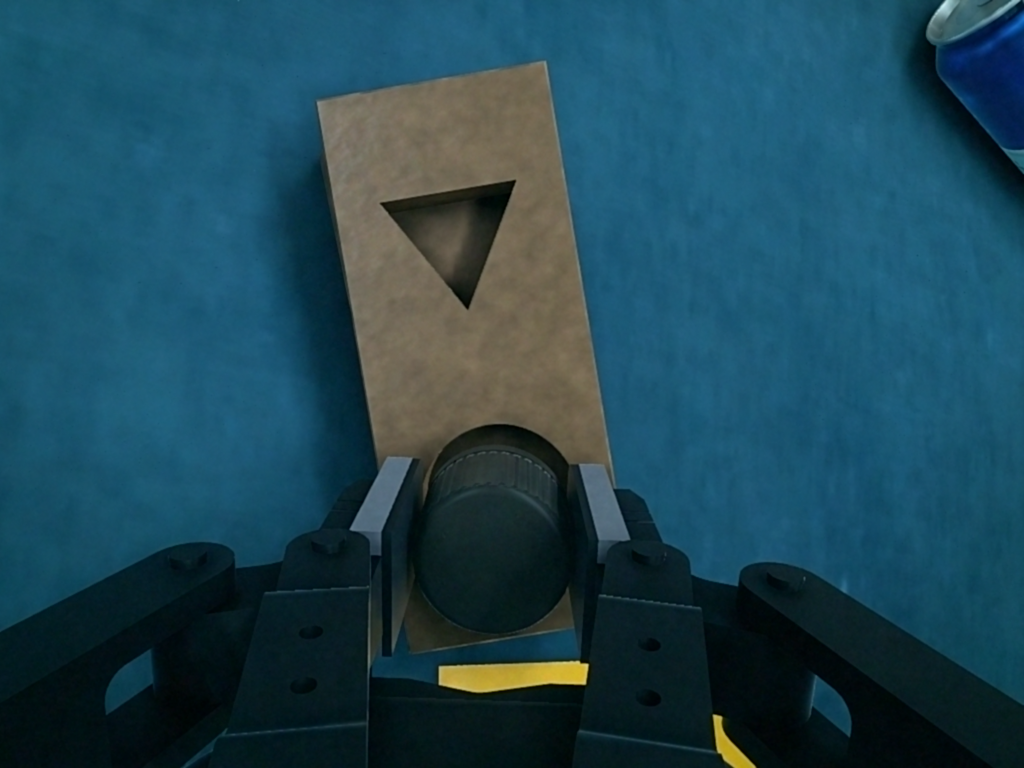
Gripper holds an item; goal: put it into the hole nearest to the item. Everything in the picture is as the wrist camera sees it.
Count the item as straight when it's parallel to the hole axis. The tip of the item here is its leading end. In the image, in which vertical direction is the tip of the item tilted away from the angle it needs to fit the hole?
Up

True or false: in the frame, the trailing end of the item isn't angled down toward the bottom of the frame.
False

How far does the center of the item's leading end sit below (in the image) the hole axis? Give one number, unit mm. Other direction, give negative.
-0.2

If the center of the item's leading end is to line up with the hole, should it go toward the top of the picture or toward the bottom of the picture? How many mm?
0.2 mm down
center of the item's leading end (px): (496, 516)
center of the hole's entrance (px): (500, 507)
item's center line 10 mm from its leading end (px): (494, 539)
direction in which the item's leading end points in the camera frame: [0.02, -0.27, 0.96]

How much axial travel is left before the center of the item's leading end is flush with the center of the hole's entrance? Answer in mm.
Unclear from nearly end-on: about 0 to 15 mm. A look from the side would settle it.
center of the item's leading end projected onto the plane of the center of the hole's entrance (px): (498, 506)
